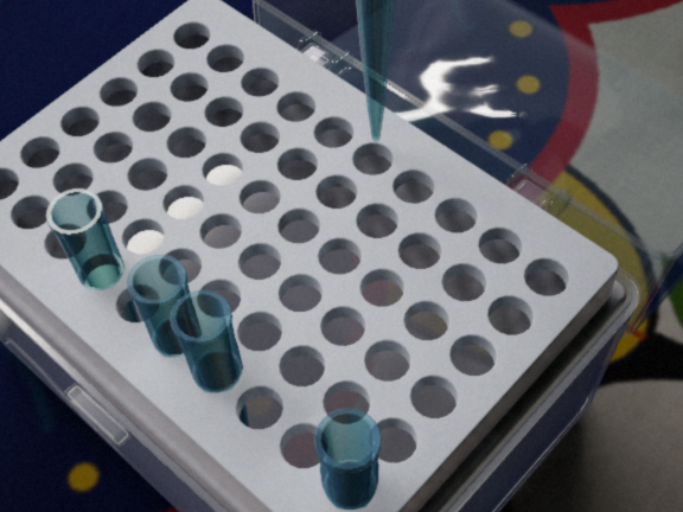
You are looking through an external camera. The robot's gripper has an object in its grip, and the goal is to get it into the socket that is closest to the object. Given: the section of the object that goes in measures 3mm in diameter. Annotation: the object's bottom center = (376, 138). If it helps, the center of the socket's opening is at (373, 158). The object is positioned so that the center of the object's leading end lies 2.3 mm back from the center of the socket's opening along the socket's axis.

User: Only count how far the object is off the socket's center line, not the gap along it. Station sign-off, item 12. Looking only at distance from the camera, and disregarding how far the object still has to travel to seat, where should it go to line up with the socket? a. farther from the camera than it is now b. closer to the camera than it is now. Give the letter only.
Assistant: b

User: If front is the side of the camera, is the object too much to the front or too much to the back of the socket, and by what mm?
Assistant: Too much to the back, 3 mm.
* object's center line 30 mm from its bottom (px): (375, 27)
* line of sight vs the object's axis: 39 degrees
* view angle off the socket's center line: 38 degrees
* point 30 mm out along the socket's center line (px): (371, 49)
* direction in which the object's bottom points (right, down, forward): [0.05, 0.52, 0.85]
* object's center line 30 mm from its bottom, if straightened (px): (374, 26)
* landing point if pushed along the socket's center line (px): (376, 146)
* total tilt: 0 degrees
